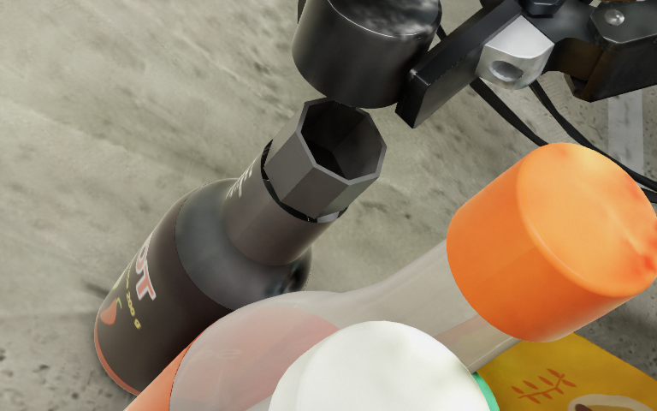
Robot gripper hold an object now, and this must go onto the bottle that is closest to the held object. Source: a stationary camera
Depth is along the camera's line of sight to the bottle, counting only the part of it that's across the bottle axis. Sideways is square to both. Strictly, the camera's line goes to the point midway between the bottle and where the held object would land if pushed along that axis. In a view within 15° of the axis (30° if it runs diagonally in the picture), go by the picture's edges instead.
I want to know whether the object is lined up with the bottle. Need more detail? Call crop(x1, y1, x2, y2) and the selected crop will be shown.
crop(190, 0, 450, 260)
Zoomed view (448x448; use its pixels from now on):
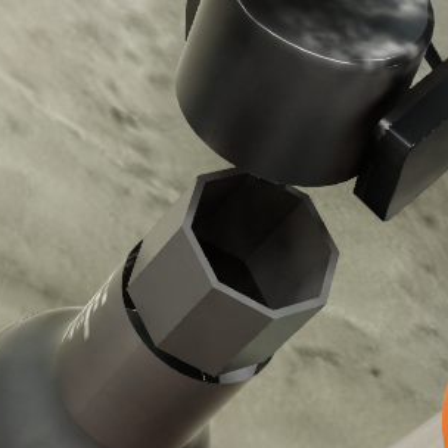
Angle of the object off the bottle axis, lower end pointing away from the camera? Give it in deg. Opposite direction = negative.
-2
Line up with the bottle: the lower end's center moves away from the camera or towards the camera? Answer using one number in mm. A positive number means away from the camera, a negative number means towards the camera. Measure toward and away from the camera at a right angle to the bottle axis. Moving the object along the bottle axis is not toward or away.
-4.3
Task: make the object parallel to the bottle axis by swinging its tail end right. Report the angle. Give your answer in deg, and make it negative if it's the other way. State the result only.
14
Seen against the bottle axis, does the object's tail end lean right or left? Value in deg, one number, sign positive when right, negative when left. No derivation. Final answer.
-14
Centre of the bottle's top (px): [262, 239]
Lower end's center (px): [278, 108]
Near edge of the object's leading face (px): [224, 163]
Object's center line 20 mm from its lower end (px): [322, 8]
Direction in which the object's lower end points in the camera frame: [-0.30, 0.62, 0.73]
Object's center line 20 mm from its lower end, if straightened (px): [346, 31]
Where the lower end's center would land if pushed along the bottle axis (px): [221, 174]
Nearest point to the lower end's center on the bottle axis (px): [323, 175]
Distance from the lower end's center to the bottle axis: 12.5 mm
